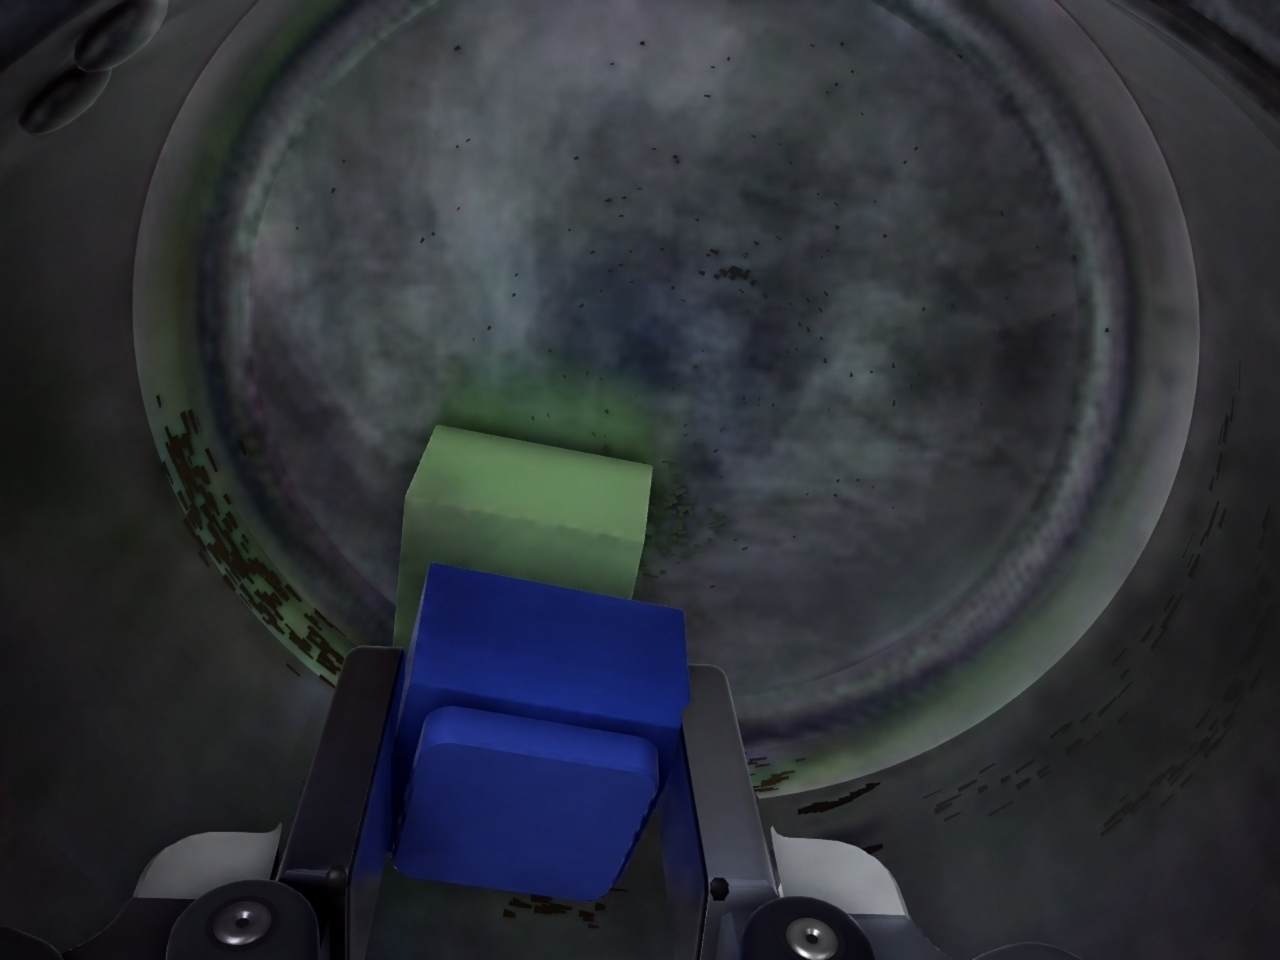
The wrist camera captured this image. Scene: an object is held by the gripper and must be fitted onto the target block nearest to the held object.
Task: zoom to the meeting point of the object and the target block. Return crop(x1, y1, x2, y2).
crop(280, 320, 920, 960)
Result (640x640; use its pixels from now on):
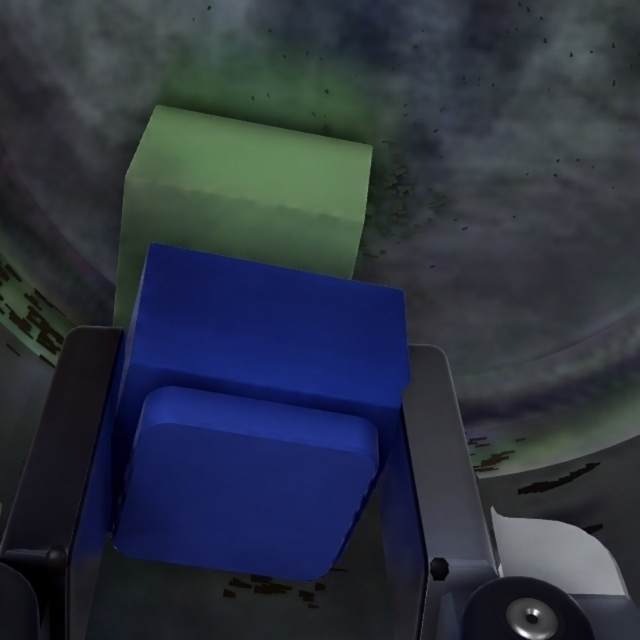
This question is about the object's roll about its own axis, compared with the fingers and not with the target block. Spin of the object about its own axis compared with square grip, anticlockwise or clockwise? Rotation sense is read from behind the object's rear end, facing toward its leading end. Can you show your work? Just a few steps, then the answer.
Across its leading end, its midline runs from (128, 329) to (368, 371)
Square in the fingers, that would run from (127, 343) to (372, 357)
So it's rolled about 10° clockwise
Final answer: clockwise
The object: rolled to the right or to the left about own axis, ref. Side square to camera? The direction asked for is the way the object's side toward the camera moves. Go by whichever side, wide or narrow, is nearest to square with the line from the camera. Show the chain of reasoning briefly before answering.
Across its leading end, its midline runs from (128, 329) to (368, 371)
Square to the camera, that would run from (127, 344) to (372, 356)
So it's rolled about 10° to the right
Final answer: right
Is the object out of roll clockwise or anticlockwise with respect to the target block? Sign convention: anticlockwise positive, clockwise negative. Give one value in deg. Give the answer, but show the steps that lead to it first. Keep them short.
Across its leading end, its midline runs from (128, 329) to (368, 371)
Matched to the target block, that would run from (127, 337) to (371, 362)
So it's rolled about 6° clockwise
Final answer: -6
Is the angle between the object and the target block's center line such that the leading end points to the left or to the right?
left
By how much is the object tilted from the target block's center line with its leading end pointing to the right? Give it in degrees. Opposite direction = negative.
-6
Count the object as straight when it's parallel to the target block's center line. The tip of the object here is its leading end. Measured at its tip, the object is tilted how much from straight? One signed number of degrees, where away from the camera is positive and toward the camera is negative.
-6°
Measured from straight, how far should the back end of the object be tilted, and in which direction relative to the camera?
6°, toward the camera
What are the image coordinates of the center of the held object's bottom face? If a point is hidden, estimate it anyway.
(251, 350)
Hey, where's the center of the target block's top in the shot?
(230, 292)
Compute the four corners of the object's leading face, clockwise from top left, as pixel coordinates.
(150, 240), (404, 288), (336, 444), (109, 407)
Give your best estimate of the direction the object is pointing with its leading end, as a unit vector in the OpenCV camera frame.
[-0.02, -0.63, 0.78]
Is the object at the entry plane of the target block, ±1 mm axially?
no
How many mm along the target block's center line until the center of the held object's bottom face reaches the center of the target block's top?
11.0 mm
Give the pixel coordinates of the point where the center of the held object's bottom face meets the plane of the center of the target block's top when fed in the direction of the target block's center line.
(262, 297)
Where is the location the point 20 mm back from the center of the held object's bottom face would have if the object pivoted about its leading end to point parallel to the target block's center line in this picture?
(226, 465)
